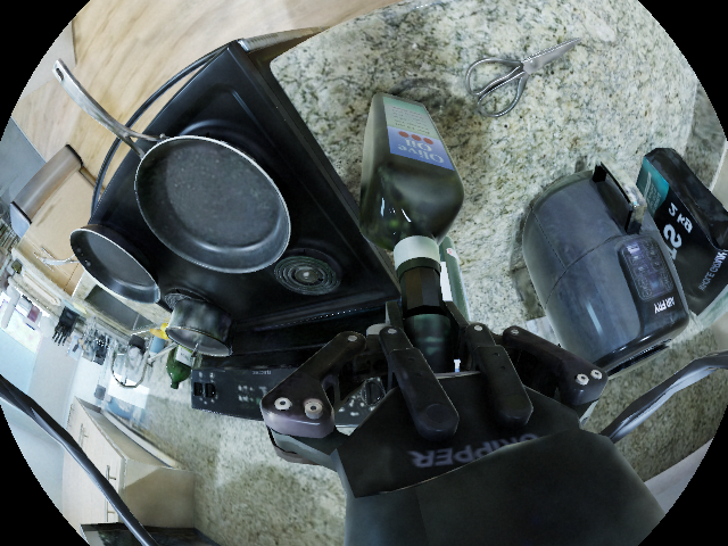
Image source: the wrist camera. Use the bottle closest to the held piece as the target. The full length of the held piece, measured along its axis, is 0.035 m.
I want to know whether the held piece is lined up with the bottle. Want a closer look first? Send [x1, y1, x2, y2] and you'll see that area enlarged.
[360, 260, 480, 380]
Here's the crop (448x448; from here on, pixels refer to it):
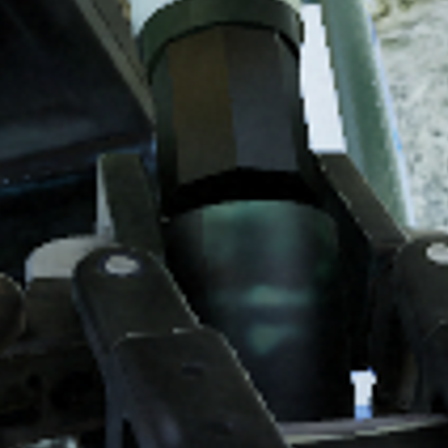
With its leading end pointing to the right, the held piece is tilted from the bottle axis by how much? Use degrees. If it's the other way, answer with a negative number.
0
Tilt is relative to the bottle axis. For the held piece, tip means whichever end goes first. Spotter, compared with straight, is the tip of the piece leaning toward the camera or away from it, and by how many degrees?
Toward the camera, 4°
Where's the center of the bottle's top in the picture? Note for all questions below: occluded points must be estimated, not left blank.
(239, 206)
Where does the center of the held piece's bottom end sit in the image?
(239, 240)
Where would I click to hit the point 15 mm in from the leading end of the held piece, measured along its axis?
(247, 332)
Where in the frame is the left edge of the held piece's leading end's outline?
(142, 250)
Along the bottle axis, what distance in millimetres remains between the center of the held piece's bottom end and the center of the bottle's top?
5.8 mm
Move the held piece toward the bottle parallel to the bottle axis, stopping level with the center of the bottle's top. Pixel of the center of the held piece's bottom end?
(236, 207)
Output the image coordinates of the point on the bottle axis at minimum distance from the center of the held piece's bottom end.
(242, 239)
